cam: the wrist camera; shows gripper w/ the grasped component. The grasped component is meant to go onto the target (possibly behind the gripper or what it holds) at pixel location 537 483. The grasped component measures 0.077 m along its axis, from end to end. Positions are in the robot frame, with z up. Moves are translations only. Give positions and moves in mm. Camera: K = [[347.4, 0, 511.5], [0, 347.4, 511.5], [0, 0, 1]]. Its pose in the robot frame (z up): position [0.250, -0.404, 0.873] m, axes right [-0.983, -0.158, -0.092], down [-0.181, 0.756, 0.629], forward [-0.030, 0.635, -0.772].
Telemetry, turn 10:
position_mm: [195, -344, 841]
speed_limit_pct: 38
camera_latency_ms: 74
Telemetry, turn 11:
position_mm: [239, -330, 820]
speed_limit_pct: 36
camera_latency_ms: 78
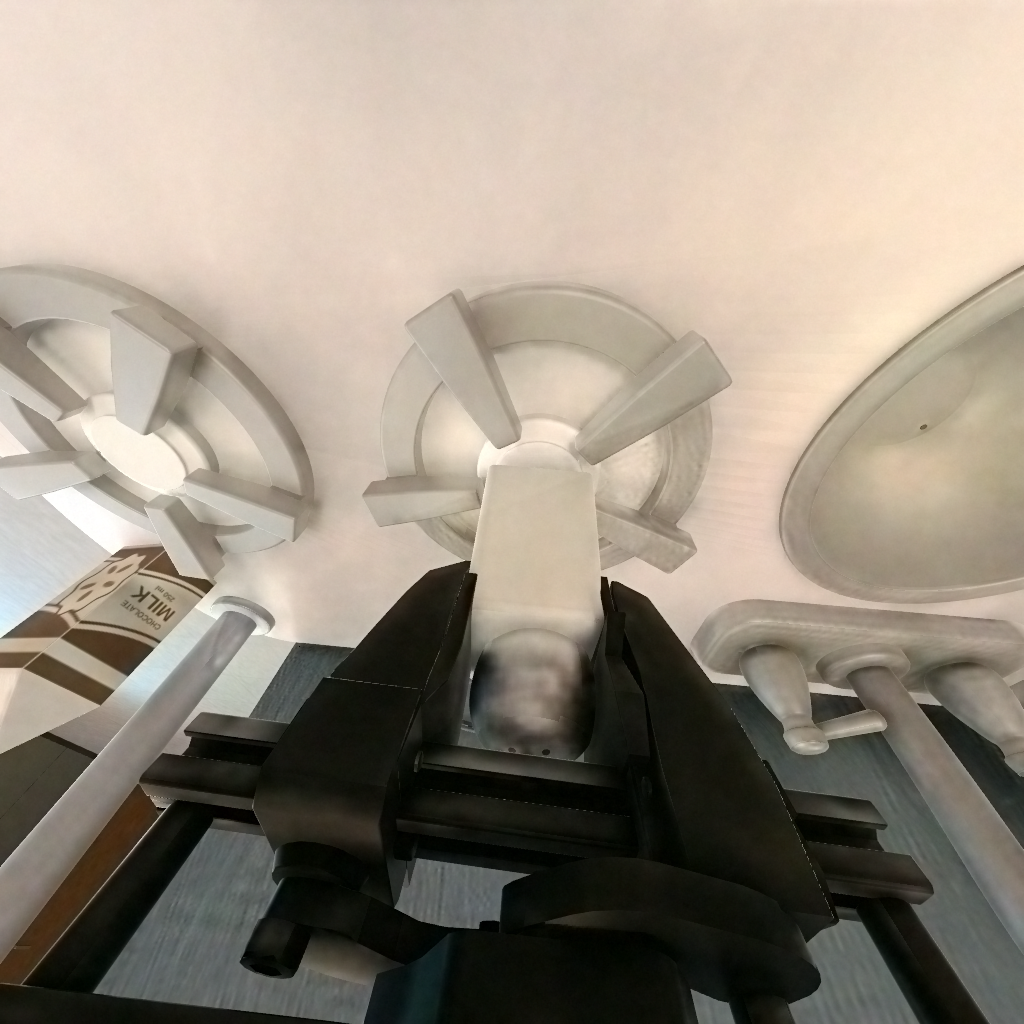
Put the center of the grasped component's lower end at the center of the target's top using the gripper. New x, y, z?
[239, -329, 802]

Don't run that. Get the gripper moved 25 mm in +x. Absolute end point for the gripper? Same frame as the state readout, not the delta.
[264, -330, 820]

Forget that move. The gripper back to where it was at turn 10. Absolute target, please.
[195, -344, 841]
